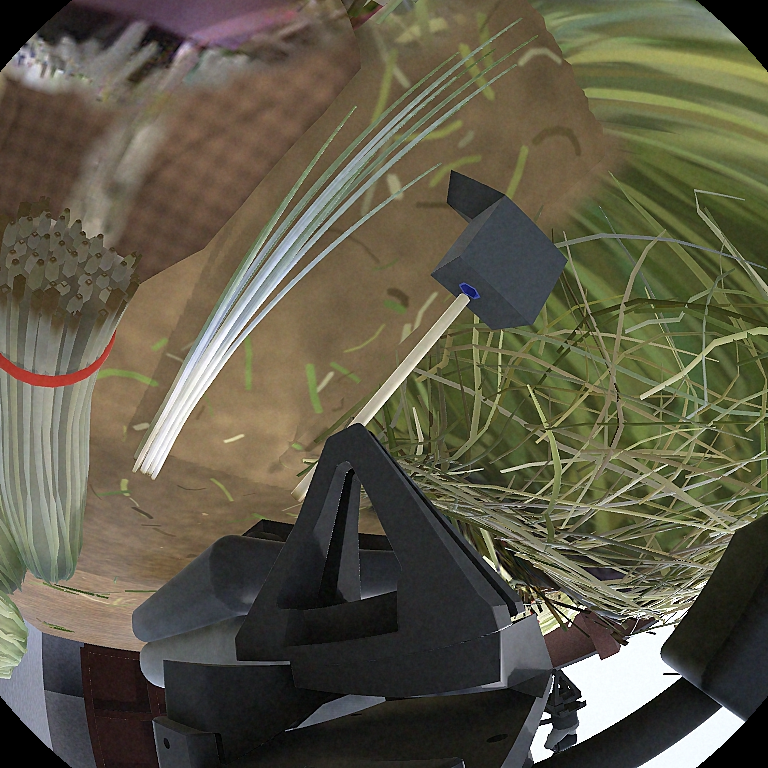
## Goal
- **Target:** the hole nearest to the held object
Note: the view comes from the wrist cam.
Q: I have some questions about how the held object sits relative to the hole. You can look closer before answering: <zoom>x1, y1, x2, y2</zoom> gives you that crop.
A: <zoom>390, 250, 490, 350</zoom>
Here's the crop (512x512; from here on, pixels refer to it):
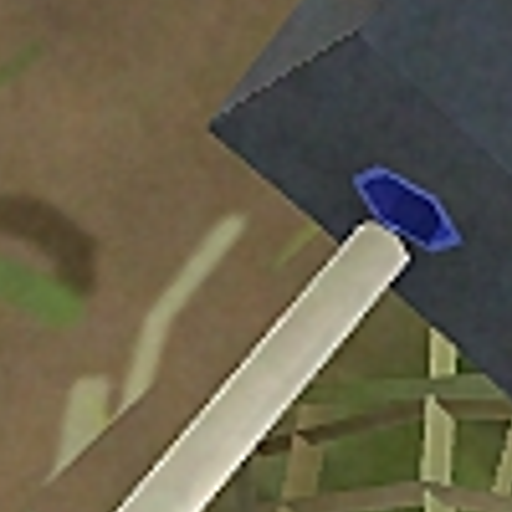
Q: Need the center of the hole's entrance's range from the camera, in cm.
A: 14.0 cm
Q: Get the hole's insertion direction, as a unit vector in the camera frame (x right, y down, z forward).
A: [0.58, -0.81, 0.09]
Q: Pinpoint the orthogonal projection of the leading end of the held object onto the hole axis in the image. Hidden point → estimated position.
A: x=384, y=242
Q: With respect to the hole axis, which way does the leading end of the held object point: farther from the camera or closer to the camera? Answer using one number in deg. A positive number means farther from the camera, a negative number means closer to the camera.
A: 3
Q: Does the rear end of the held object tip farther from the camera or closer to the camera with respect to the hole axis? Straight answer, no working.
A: Closer
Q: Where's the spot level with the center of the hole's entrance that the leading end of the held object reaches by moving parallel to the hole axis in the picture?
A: x=406, y=210
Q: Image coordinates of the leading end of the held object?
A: x=383, y=243
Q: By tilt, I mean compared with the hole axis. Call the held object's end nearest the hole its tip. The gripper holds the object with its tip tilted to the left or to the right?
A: The tip is tilted to the right.
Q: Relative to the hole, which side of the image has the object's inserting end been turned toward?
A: Right
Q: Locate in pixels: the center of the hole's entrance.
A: x=406, y=210
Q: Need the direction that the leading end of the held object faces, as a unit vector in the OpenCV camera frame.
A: [0.64, -0.75, 0.14]
